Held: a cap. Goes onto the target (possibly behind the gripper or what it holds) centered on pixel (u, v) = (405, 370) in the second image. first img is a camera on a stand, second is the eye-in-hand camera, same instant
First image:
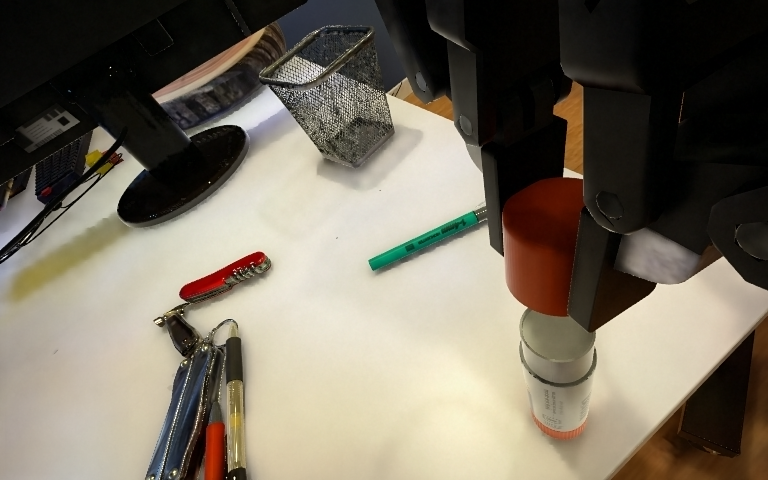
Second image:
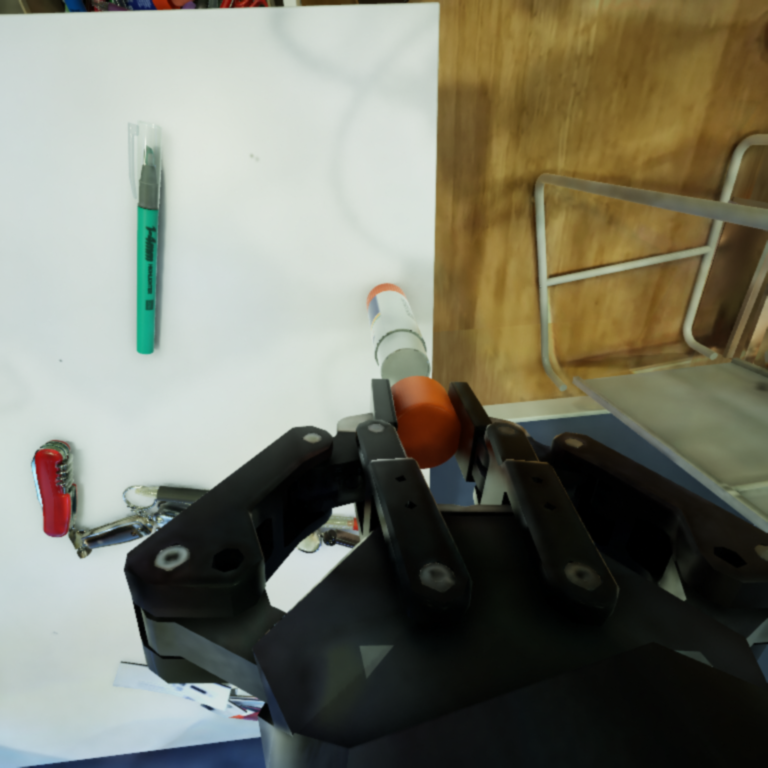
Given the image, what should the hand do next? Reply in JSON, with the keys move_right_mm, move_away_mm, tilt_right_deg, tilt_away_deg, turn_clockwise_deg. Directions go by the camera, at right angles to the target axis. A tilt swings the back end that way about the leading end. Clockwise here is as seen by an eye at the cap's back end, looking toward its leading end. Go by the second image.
{"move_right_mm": 0.0, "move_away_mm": 0.5, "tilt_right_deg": 0, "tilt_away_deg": 7, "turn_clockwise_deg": 0}
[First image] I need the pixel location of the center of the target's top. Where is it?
(556, 328)
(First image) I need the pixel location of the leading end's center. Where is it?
(555, 276)
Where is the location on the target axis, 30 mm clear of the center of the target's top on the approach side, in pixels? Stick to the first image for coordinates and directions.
(554, 281)
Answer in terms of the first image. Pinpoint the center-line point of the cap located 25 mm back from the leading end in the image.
(560, 209)
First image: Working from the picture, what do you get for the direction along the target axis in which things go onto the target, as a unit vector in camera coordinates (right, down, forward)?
[0.34, 0.62, 0.71]
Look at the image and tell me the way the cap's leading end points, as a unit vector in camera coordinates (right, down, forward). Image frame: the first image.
[0.26, 0.70, 0.66]
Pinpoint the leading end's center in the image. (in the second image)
(415, 406)
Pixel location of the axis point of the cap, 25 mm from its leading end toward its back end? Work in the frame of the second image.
(424, 438)
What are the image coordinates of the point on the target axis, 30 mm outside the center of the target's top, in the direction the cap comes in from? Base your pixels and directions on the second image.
(415, 405)
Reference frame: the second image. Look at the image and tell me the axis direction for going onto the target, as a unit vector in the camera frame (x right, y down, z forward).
[-0.09, -0.50, 0.86]
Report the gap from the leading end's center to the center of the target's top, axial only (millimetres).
31.9 mm
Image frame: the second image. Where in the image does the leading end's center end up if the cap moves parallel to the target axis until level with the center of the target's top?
(405, 370)
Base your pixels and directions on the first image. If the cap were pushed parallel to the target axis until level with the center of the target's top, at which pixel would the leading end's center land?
(556, 327)
